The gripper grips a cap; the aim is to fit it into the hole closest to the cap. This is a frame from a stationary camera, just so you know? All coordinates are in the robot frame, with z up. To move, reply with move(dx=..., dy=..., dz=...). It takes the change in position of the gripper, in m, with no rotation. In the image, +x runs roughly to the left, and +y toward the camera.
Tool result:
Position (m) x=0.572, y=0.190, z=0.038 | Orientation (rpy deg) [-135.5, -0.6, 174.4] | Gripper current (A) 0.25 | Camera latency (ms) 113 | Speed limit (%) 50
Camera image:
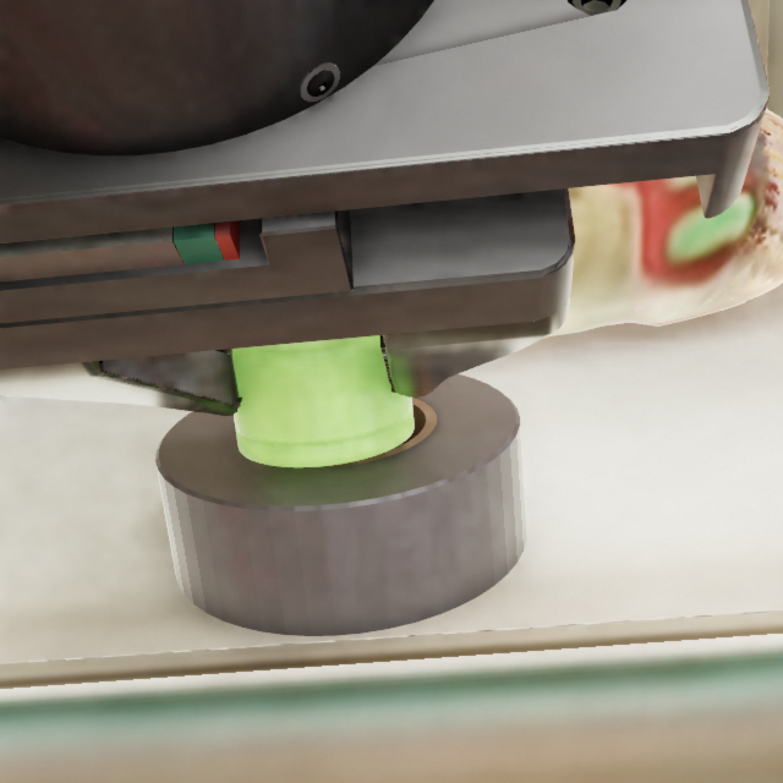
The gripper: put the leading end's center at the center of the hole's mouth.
move(dx=-0.002, dy=-0.016, dz=-0.005)

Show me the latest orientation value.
[-135.5, -0.6, 174.4]
